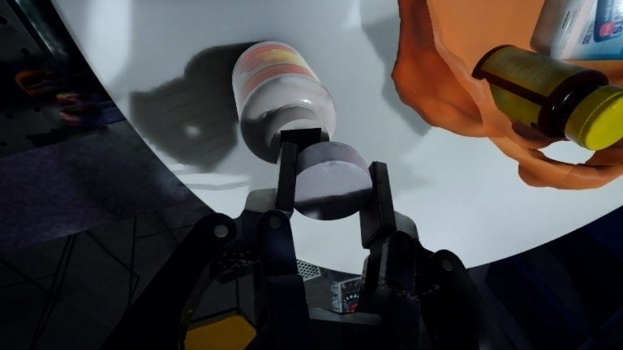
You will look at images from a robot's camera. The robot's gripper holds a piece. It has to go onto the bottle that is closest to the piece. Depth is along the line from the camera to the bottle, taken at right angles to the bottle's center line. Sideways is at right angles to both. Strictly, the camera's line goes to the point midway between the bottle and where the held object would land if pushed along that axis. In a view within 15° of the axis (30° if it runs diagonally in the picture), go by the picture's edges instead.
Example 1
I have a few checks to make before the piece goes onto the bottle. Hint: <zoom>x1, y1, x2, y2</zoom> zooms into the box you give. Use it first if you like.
<zoom>240, 80, 390, 230</zoom>
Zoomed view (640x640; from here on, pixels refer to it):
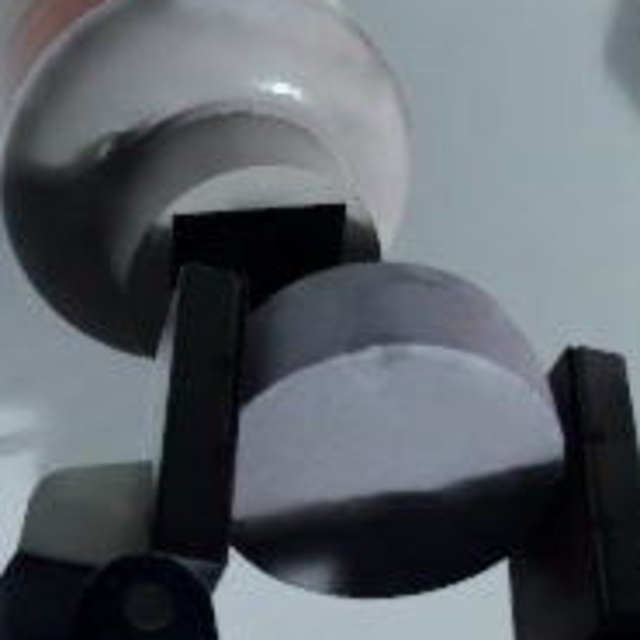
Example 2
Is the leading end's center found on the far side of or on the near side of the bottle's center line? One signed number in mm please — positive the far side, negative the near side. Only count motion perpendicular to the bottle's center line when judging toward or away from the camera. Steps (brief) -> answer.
Leading end at (373, 385), bottle at (256, 284)
Gap along the axis ≈ 14.2 mm
Pushed straight on, it lands at (339, 319)
Its miss has a component of 67.2 px to the far side
Scale that way ≈ 6.45 px/mm
Offset = 67.2 / 6.45 = 10.4 mm
So: 10.4
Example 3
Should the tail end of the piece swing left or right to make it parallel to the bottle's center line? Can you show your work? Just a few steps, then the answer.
Leading end at (373, 385)
10 mm back along its center line: (381, 444)
If it were straight, that would be at (400, 438)
The difference has a component of 19.7 px left
At about 8.89 px/mm, that's 19.7 / 8.89 = 2.2 mm
Its tail end leans asin(2.2 / 10) = 13° that way, so its leading end points right
So: right
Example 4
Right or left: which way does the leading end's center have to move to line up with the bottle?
left
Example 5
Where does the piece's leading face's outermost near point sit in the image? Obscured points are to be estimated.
(322, 271)
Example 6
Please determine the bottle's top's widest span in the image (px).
265 px
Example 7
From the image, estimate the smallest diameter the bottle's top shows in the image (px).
215 px
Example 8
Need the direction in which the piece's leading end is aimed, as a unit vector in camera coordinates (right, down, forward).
[-0.05, -0.67, 0.74]
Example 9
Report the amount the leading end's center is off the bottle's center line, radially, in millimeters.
12.8 mm
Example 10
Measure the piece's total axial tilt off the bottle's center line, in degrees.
13°
